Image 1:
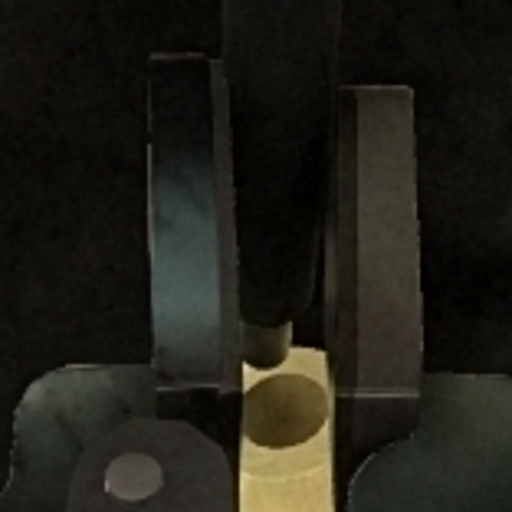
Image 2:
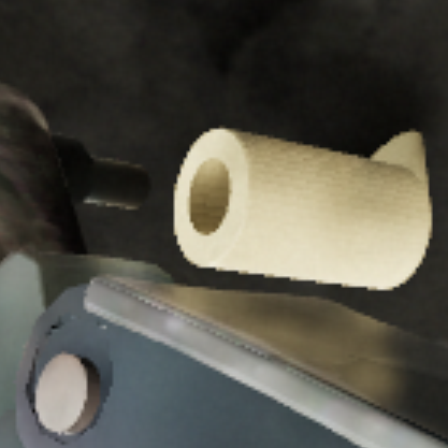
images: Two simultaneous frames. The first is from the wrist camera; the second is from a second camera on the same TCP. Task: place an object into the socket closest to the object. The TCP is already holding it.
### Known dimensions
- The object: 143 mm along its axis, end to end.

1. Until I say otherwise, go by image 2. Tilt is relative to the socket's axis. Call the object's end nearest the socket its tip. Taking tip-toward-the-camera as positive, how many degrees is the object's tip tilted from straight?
-17.1 degrees

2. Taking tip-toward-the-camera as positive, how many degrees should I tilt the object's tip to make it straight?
17.1 degrees

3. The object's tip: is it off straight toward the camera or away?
Away, by 17.1°.
